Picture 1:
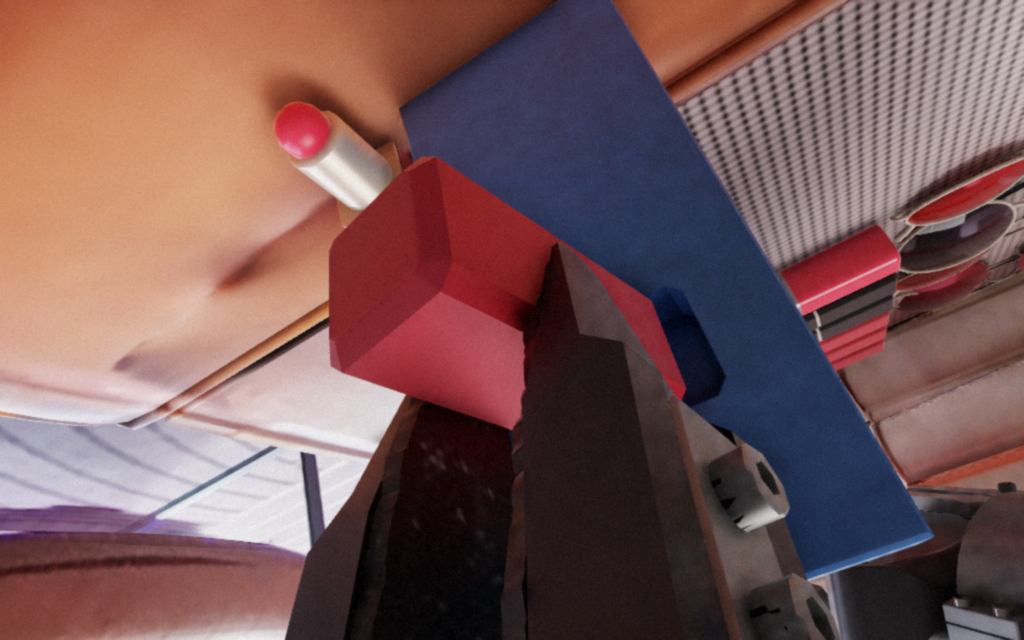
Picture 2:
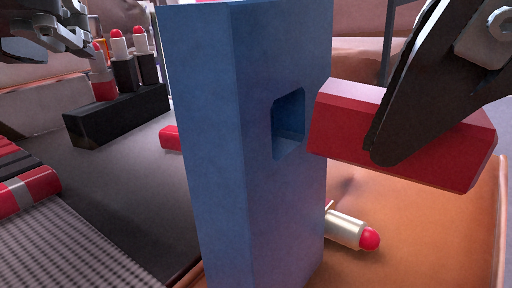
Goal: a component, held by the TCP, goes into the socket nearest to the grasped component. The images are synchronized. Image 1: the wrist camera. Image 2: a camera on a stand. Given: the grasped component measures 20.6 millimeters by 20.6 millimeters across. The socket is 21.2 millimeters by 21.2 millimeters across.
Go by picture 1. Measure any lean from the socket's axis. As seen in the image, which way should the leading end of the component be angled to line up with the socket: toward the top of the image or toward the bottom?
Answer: top
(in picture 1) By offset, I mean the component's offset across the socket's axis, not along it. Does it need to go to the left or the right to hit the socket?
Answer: right
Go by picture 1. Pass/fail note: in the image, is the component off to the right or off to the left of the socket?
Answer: Off to the left
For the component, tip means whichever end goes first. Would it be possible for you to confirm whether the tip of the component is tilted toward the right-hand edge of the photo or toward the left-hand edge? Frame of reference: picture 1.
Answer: It is tilted toward the right-hand edge.
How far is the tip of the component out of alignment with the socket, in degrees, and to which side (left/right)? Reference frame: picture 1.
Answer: 17 degrees, right
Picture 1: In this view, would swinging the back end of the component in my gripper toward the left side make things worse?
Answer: Yes
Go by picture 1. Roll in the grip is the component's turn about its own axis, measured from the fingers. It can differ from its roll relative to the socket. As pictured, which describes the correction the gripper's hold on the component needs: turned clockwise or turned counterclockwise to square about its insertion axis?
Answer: It needs to be turned counterclockwise.
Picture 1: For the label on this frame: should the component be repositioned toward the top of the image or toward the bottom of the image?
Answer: Top
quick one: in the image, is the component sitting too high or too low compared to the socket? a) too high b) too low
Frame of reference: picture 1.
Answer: b
